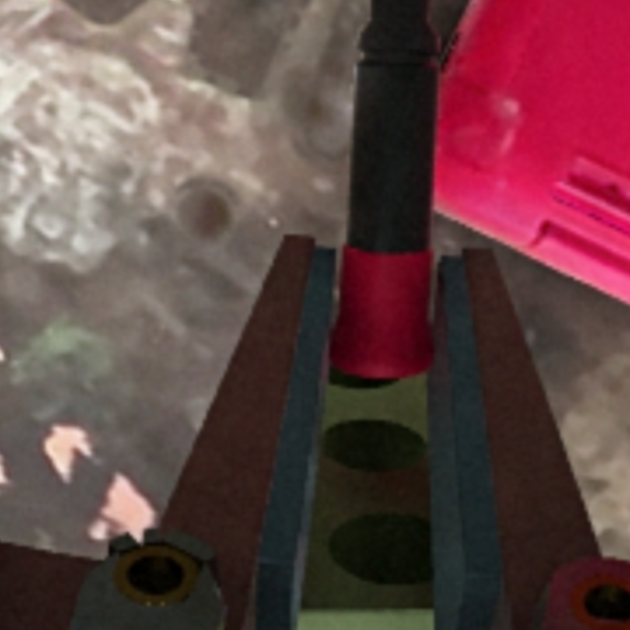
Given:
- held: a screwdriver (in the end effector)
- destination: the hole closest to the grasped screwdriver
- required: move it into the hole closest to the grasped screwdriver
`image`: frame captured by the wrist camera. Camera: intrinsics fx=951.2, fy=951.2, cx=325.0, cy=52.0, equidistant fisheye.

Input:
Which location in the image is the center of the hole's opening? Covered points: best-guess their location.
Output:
x=372, y=444

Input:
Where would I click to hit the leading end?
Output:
x=380, y=361

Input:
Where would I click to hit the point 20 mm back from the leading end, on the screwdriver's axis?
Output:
x=389, y=213

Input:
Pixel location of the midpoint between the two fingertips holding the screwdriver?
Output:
x=383, y=319

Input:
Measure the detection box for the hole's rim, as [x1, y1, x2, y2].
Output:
[319, 418, 426, 471]

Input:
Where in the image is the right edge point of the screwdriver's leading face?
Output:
x=436, y=364

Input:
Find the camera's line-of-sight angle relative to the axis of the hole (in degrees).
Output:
60°

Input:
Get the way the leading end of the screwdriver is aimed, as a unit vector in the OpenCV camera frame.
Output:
[-0.05, 1.00, 0.00]

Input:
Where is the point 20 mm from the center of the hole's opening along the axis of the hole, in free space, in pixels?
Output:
x=382, y=320

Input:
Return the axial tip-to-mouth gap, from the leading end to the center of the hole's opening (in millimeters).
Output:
17.2 mm

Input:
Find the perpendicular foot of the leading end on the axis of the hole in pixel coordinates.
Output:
x=381, y=338

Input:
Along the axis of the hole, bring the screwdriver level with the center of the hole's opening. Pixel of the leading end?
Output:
x=371, y=471

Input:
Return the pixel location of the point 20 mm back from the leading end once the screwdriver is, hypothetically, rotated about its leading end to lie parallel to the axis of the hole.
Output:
x=391, y=218

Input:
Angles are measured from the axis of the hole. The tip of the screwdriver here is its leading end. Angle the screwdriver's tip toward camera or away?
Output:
away

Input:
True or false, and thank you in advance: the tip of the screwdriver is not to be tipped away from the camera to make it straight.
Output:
False

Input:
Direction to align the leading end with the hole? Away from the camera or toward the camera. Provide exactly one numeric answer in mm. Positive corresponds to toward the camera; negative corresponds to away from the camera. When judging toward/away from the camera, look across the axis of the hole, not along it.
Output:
-7.7
